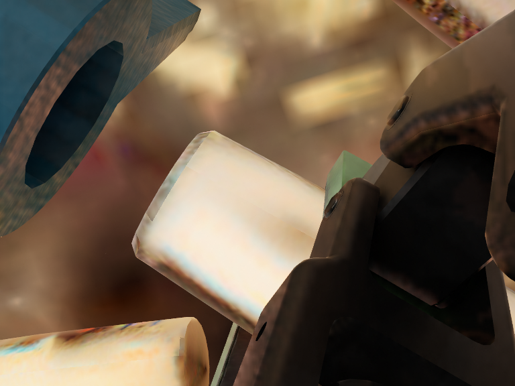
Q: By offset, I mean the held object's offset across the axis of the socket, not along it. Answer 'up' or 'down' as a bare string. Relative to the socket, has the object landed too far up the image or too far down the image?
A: down
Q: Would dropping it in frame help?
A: No
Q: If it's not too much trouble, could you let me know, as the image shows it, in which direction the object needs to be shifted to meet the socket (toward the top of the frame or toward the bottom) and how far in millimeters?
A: Toward the top of the frame, 3.7 mm
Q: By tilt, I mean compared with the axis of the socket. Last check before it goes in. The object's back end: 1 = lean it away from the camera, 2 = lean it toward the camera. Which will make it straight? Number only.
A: 1
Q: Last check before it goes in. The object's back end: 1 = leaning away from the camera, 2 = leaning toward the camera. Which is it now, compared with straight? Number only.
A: 2
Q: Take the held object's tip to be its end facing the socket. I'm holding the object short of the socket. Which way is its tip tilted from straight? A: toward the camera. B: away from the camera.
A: B
